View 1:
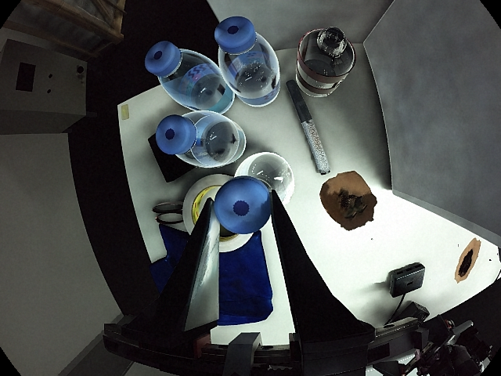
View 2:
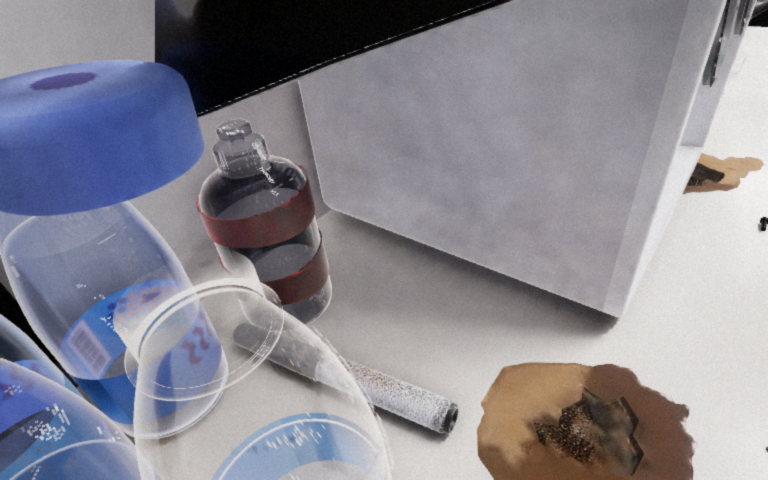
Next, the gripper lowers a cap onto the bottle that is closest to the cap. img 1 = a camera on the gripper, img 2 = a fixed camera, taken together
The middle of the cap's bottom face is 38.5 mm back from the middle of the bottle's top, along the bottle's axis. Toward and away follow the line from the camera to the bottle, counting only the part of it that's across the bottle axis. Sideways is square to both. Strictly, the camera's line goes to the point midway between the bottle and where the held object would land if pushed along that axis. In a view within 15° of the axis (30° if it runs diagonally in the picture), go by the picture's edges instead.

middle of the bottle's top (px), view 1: x=256, y=194
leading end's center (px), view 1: x=244, y=202
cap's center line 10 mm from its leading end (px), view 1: x=242, y=207
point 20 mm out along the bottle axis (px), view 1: x=252, y=200
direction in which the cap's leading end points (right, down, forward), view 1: [0.10, -0.20, 0.97]
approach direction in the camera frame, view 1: [0.16, -0.17, 0.97]
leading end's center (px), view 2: x=103, y=164
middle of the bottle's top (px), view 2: x=205, y=328
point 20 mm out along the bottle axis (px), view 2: x=168, y=255
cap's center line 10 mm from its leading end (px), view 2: x=75, y=102
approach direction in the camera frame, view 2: [0.10, 0.79, 0.60]
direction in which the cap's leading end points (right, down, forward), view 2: [0.03, 0.81, 0.59]
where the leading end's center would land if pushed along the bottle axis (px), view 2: x=190, y=326
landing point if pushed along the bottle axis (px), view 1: x=253, y=190
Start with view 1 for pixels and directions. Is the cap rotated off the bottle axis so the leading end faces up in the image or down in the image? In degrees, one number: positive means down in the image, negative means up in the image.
-2
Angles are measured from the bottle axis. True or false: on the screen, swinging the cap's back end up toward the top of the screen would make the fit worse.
False
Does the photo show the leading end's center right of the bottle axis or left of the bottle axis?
left
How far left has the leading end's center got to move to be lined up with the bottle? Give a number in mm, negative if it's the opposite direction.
-2.1
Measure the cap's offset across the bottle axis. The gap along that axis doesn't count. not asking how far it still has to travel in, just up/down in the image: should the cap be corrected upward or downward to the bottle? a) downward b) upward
a
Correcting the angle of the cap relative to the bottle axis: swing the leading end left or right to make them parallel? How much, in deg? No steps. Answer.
right, 4 deg
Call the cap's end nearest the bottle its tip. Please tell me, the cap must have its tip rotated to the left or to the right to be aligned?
To the right.
